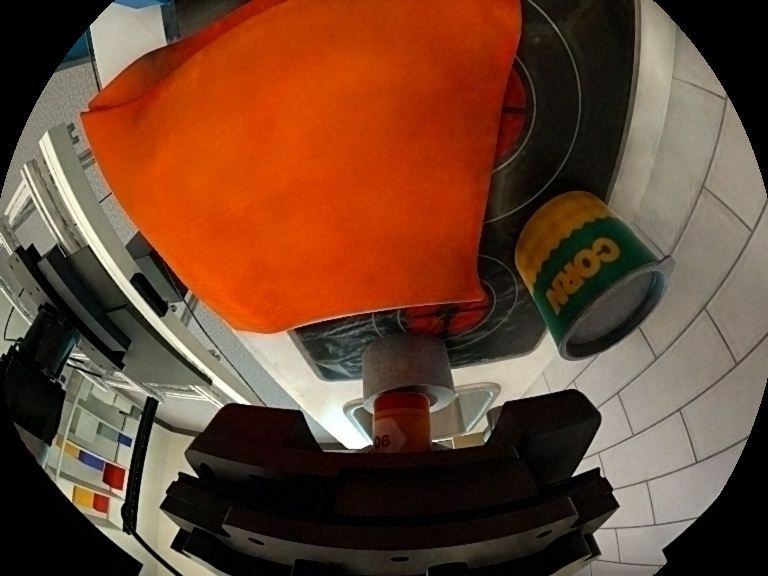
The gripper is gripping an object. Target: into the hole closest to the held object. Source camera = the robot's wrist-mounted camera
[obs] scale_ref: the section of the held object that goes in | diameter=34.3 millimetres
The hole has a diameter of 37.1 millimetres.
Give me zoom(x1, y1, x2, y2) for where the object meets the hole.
zoom(300, 320, 460, 480)
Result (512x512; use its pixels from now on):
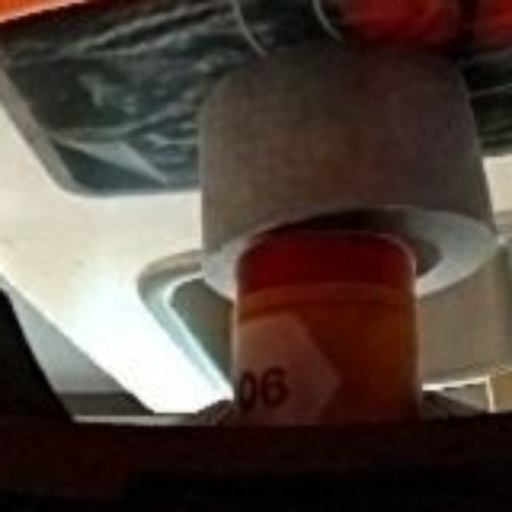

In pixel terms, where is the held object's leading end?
x=324, y=256

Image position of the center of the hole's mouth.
x=352, y=268

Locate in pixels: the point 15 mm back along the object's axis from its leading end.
x=326, y=331

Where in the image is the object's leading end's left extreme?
x=235, y=259

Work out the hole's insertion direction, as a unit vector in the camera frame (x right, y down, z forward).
[-0.06, -0.71, 0.70]

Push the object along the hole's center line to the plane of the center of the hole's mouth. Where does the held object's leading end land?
x=323, y=249

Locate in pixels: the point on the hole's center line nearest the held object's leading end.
x=353, y=274

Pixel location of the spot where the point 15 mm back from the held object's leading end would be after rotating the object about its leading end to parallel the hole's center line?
x=331, y=330

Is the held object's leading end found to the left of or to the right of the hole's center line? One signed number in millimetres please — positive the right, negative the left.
-5

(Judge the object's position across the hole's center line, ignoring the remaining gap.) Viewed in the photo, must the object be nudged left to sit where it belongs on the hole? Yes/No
No

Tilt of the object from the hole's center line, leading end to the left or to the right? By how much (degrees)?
4° right

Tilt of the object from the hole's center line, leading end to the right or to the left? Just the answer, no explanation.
Right

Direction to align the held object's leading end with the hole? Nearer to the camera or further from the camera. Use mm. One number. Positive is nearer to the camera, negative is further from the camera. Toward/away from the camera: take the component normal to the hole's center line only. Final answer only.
-13

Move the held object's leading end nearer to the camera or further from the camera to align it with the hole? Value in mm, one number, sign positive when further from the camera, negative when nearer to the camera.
13
